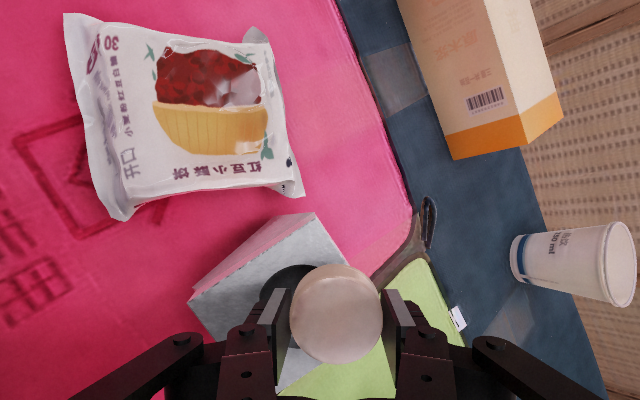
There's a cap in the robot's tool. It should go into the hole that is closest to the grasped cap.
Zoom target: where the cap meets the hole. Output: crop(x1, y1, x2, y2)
crop(210, 100, 510, 400)
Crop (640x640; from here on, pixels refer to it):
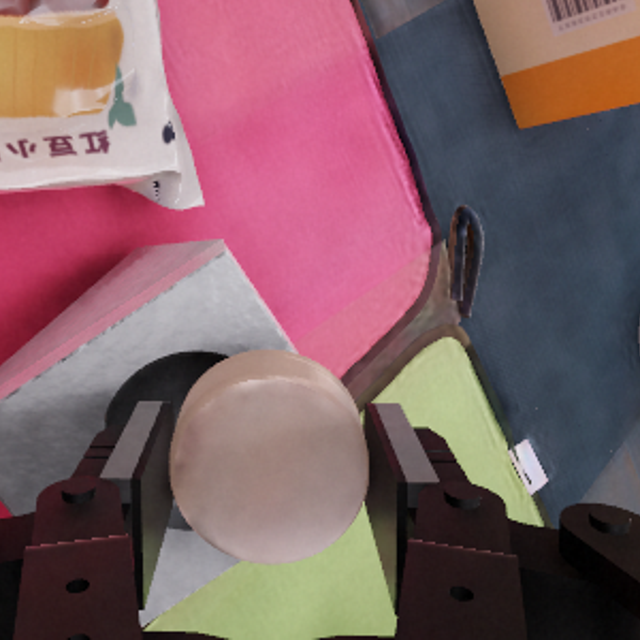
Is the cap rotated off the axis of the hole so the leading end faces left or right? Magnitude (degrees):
right, 7°
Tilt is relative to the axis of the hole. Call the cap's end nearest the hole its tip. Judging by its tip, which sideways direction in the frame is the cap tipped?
Right
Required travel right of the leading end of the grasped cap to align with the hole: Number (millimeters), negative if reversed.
-16.2
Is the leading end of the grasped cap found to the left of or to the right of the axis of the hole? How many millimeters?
right, 16.2 mm
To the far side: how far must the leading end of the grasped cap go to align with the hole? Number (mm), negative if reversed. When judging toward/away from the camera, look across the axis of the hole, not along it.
0.1
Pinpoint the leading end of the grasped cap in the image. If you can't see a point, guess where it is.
(269,438)
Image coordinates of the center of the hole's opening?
(195,442)
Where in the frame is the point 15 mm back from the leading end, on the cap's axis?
(268,470)
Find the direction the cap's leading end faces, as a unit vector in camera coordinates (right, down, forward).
[0.06, -0.11, 0.99]
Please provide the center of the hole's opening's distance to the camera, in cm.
17.2 cm
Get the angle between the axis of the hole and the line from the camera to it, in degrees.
23°
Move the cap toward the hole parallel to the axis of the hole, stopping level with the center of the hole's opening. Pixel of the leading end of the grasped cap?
(266,429)
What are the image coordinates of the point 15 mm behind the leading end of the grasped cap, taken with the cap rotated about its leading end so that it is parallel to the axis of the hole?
(278,470)
